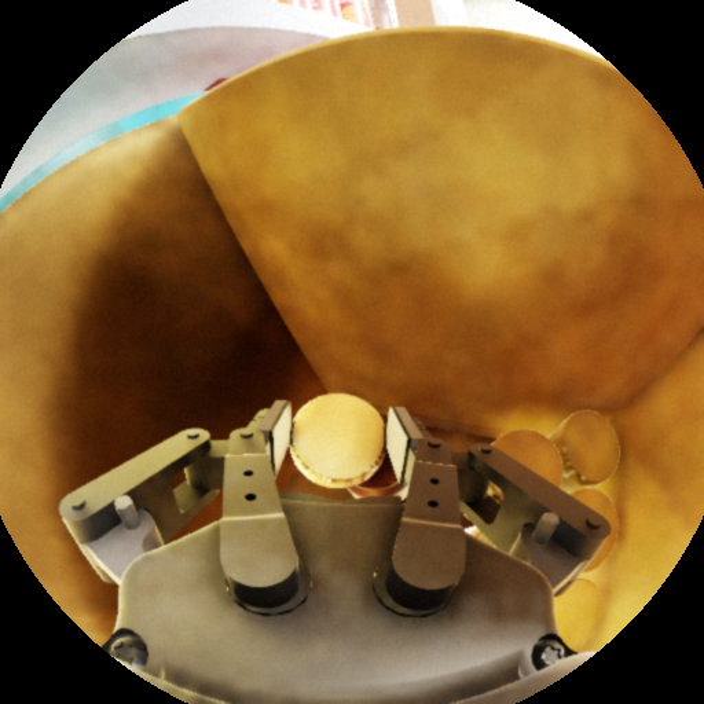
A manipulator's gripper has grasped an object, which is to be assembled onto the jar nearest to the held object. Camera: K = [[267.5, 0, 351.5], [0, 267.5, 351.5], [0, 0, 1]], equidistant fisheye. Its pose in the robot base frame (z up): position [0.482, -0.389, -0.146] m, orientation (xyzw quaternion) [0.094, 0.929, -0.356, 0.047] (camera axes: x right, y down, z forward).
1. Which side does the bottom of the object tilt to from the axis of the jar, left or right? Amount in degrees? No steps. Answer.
Left, 13°
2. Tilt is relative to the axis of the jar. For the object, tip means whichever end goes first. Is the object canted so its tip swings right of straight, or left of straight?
Left
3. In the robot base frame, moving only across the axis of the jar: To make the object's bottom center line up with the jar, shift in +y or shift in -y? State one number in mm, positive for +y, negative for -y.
3.7
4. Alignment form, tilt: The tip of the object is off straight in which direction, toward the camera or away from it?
The tip is off straight by 5° away from the camera.
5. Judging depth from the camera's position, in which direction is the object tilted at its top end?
Toward the camera's position
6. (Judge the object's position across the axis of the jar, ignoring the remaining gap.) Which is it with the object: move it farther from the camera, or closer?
Move it closer to the camera, 7.1 mm.
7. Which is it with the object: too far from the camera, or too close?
Too far from the camera, 7.1 mm.
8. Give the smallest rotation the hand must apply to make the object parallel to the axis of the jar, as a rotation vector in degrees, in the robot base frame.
[3, 13, 0]
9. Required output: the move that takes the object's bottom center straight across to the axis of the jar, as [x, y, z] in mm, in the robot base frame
[-17.5, 3.7, 0.0]
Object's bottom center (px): (337,441)
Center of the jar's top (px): (373,447)
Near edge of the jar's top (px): (388,482)
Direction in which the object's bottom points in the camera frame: [-0.08, 0.65, 0.76]
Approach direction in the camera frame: [0.15, 0.65, 0.74]
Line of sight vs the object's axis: 21°
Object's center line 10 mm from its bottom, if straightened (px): (333,434)
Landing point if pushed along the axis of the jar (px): (341,447)
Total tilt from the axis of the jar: 14°
